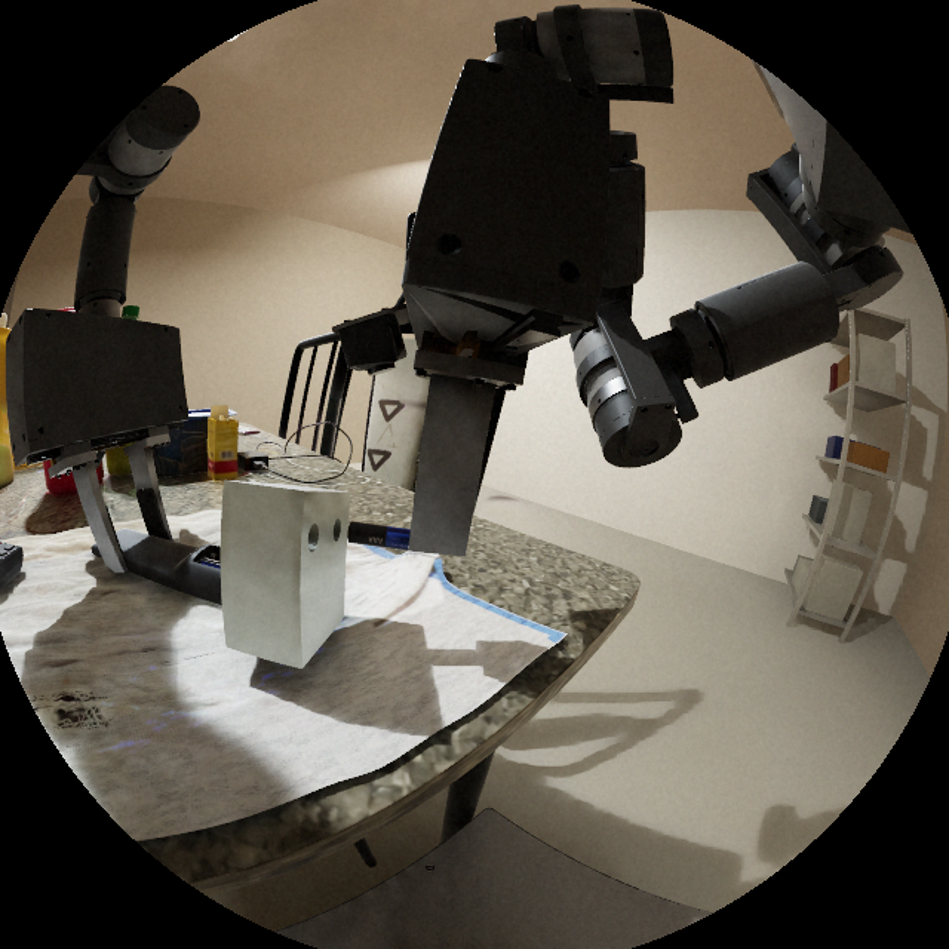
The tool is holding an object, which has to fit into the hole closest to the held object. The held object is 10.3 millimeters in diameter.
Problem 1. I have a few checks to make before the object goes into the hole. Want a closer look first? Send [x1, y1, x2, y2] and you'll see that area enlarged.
[280, 440, 430, 590]
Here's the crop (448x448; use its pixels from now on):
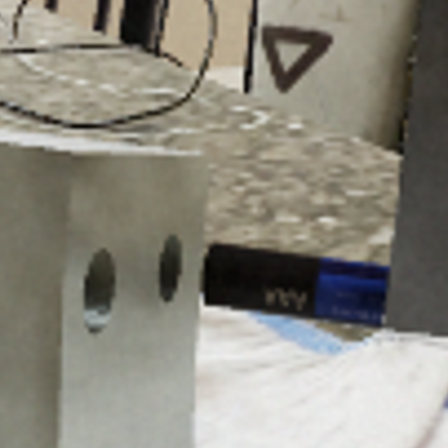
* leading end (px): (205, 272)
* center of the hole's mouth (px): (170, 268)
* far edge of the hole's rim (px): (180, 269)
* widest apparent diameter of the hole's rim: 71 px
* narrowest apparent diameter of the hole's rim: 21 px
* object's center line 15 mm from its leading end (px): (298, 286)
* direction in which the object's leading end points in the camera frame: [-0.97, -0.14, -0.18]
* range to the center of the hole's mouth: 16.9 cm
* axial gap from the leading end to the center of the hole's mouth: 6.9 mm
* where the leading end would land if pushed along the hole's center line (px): (163, 267)
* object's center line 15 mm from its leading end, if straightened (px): (297, 284)
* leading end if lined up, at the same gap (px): (211, 273)
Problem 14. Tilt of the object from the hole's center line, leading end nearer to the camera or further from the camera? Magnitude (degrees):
nearer, 7°
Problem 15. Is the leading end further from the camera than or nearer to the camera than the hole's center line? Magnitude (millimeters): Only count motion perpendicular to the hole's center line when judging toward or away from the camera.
Hard to tell from this view: somewhere between 12.0 mm nearer and 2.0 mm nearer. I'd look again from closer, or from another side.
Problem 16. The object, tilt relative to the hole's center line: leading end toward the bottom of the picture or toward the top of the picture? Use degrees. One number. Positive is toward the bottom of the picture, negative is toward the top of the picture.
-1
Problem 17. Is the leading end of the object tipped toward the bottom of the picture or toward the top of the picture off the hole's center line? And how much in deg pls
up, 1°
